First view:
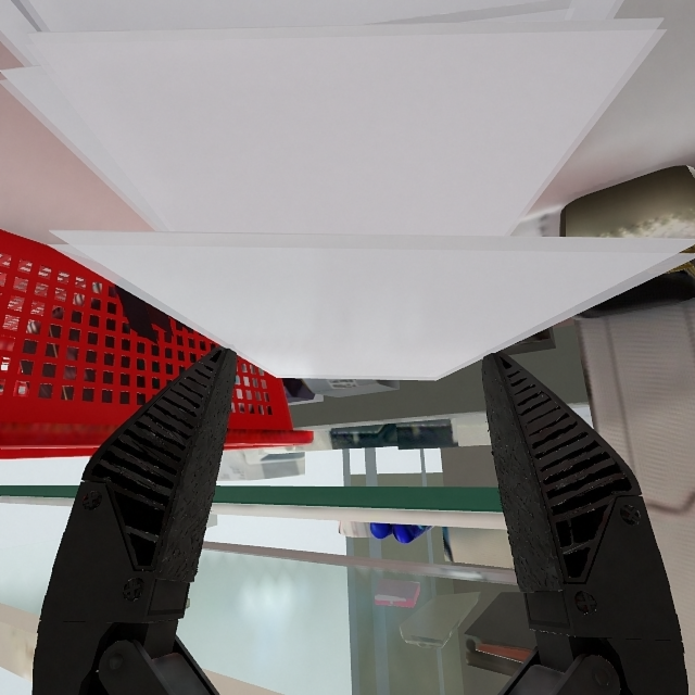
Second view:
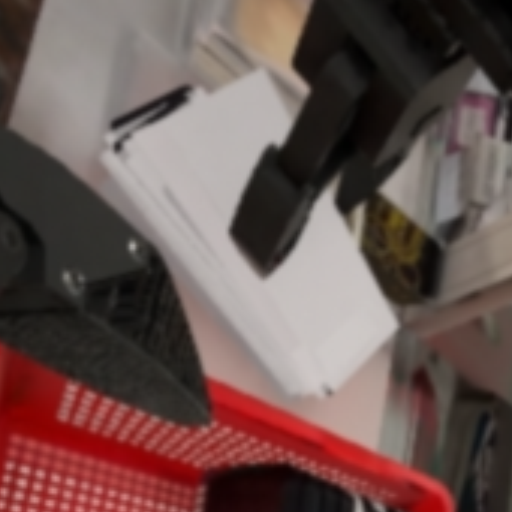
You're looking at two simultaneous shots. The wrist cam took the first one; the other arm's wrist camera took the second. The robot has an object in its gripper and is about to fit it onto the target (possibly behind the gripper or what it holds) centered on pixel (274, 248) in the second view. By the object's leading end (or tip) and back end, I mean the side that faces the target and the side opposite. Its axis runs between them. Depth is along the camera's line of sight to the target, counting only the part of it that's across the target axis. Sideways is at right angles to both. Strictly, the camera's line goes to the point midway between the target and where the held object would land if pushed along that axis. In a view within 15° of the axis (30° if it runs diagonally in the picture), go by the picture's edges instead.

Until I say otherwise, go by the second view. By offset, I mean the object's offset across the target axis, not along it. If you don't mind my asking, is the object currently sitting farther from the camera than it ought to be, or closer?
farther

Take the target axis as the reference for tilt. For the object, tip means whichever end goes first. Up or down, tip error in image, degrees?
Up 4°

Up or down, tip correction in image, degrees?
Down 4°

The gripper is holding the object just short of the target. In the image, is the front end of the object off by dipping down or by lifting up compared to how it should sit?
up

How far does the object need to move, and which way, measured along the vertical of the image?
5.7 mm toward the top

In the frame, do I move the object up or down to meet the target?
up
